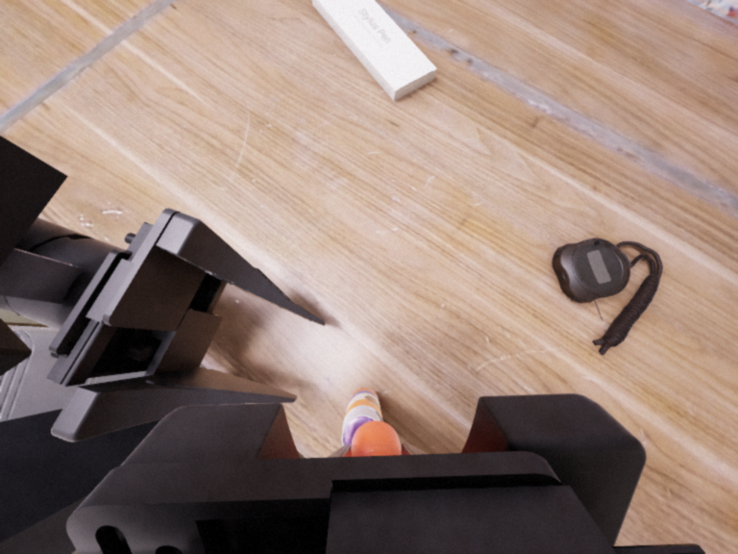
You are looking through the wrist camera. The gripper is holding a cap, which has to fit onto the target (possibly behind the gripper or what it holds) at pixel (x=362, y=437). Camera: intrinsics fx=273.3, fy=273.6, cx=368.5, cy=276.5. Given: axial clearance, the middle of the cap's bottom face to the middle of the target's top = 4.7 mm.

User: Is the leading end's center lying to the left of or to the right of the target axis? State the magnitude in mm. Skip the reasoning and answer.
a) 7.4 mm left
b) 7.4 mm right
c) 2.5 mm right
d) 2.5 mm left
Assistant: b
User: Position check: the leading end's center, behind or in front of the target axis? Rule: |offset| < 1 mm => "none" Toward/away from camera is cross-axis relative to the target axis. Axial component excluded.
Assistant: Behind
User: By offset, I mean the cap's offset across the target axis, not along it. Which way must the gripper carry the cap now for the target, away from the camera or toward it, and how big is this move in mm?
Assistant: Toward the camera, 2.2 mm.
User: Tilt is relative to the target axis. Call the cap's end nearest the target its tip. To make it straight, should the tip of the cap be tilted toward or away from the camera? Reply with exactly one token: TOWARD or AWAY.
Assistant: AWAY
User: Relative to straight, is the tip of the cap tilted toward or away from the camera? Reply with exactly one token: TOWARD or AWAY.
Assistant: TOWARD
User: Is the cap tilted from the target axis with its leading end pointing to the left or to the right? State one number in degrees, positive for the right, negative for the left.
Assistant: 0
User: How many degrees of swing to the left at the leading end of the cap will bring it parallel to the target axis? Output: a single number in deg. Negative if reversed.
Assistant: 0
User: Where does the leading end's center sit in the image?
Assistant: (375,444)
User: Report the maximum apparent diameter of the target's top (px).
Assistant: 47
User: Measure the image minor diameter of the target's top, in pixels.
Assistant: 42
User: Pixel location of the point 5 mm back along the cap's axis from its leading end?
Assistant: (375,450)
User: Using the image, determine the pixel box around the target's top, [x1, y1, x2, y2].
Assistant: [341, 414, 383, 461]
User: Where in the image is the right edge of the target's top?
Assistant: (383,437)
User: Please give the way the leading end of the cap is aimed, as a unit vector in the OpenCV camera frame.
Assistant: [0.00, 0.01, 1.00]
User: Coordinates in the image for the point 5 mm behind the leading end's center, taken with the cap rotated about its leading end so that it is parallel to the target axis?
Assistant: (375,448)
